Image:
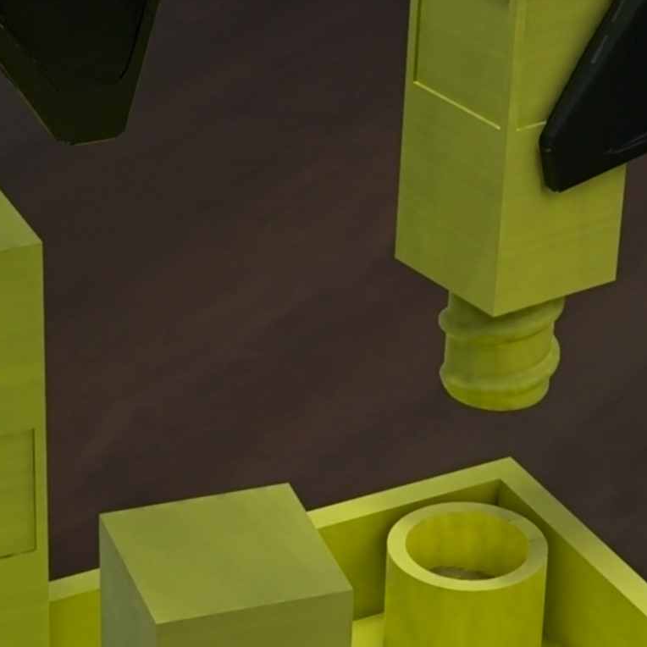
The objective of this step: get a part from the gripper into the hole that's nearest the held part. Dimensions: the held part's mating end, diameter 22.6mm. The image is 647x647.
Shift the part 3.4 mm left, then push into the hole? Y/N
No. Tilt the part's tail end 3° toward the camera, pivoting on its lower end. Then make that move, and slide it straight in.
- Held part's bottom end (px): (494, 386)
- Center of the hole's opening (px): (467, 545)
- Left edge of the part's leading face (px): (440, 382)
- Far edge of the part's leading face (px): (495, 362)
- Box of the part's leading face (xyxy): [441, 362, 548, 411]
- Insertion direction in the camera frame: [-0.02, 0.85, 0.52]
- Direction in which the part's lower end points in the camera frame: [-0.04, 0.88, 0.48]

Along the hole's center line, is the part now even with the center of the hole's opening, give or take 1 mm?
No
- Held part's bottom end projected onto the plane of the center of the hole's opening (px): (484, 546)
